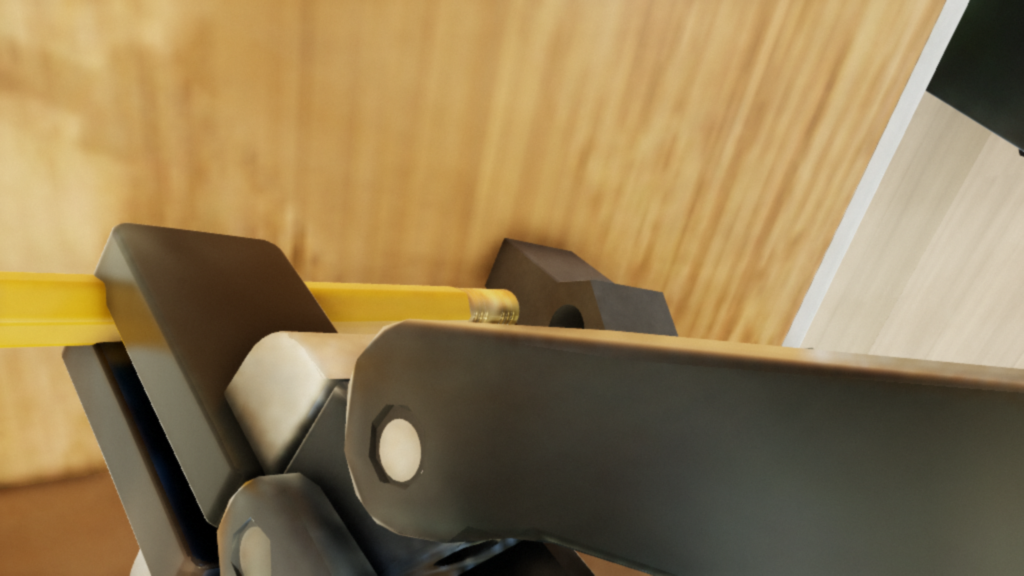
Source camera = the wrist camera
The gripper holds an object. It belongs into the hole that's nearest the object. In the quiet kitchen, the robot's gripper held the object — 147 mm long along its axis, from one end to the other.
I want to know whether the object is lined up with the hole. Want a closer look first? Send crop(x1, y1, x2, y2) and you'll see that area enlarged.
crop(350, 150, 660, 460)
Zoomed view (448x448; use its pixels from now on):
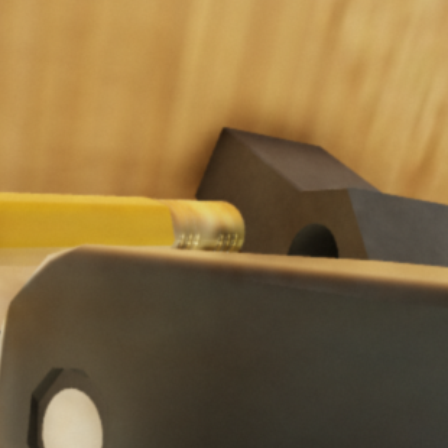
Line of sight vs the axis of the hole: 51.3°
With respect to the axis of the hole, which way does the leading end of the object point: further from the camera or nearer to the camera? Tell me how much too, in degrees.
18.0° further
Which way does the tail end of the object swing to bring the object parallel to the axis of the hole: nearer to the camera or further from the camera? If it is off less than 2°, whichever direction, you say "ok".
Further
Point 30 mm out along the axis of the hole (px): (102,238)
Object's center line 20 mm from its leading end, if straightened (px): (77,211)
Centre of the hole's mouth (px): (311,266)
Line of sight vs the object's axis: 37.8°
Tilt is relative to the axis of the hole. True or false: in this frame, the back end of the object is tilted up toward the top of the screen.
False
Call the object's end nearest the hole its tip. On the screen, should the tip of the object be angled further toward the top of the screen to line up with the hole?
No
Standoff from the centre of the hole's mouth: 11.9 mm
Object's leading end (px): (221,232)
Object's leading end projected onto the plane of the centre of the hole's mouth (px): (298,243)
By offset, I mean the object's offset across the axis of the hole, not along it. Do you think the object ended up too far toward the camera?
No
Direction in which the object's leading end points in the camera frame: [0.60, 0.02, 0.80]
